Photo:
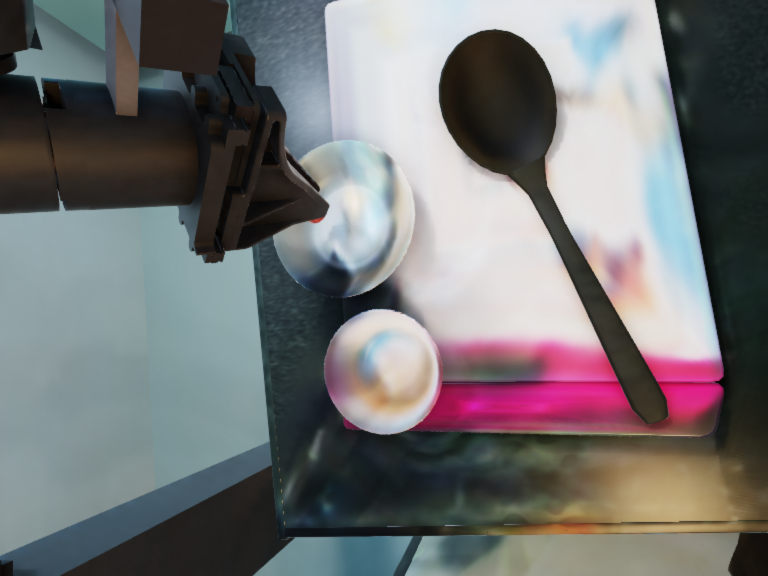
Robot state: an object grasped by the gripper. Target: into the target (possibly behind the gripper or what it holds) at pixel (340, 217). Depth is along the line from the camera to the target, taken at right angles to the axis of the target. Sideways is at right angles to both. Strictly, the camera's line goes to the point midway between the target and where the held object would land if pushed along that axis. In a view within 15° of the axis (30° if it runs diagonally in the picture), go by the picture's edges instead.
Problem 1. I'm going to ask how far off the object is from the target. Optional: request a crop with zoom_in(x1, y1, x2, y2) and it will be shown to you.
zoom_in(100, 30, 450, 380)
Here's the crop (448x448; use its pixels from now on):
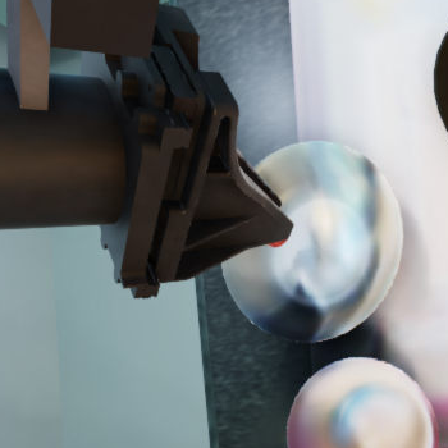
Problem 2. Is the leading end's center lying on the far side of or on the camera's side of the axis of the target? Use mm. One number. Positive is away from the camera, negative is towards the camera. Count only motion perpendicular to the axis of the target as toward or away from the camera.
18.7
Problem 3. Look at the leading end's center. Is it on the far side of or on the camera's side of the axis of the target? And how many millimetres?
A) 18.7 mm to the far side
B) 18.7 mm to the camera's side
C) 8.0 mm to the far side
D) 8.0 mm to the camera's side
A
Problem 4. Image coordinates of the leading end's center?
(276, 230)
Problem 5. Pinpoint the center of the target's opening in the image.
(307, 239)
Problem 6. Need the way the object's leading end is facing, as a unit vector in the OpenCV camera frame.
[0.37, 0.06, 0.93]
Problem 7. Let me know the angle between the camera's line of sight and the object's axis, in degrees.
33°
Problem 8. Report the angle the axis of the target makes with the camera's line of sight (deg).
27°
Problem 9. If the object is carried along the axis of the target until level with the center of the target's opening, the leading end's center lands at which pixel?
(278, 231)
